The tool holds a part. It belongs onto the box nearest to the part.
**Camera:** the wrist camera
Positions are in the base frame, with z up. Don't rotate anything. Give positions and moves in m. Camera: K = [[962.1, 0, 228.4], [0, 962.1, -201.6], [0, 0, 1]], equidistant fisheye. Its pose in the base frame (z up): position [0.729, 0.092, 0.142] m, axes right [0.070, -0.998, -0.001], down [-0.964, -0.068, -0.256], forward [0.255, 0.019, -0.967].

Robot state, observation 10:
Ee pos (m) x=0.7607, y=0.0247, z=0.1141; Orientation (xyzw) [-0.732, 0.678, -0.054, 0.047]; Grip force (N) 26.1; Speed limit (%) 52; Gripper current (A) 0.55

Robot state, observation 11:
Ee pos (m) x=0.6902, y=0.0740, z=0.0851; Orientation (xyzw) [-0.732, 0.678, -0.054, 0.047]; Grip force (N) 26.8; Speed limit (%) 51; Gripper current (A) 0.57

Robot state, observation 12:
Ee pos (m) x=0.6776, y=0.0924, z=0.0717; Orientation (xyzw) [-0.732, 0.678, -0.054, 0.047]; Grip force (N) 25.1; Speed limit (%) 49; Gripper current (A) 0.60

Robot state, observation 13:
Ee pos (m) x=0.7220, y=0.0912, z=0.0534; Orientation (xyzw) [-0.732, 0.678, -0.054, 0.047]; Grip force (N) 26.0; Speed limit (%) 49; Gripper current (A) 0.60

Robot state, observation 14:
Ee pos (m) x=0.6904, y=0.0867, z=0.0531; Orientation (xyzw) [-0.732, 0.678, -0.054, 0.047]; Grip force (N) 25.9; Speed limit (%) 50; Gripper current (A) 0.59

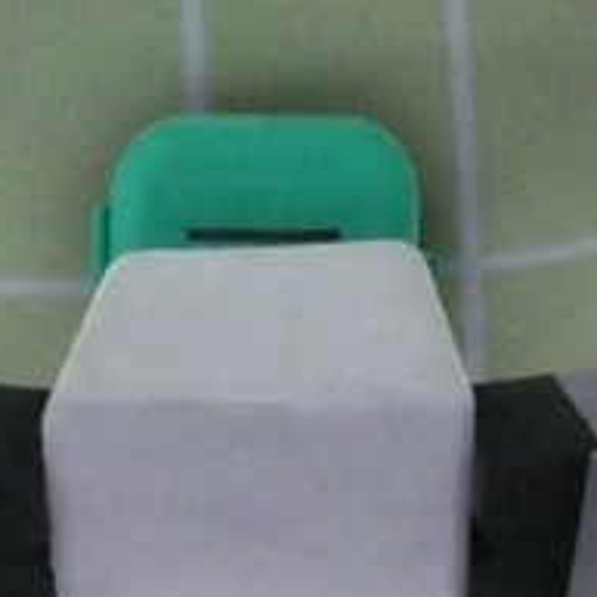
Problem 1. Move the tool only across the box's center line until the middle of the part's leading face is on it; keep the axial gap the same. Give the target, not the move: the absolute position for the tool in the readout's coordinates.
x=0.6905, y=0.0864, z=0.0531
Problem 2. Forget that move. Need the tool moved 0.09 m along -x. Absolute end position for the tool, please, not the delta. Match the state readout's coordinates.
x=0.6004, y=0.0867, z=0.0531
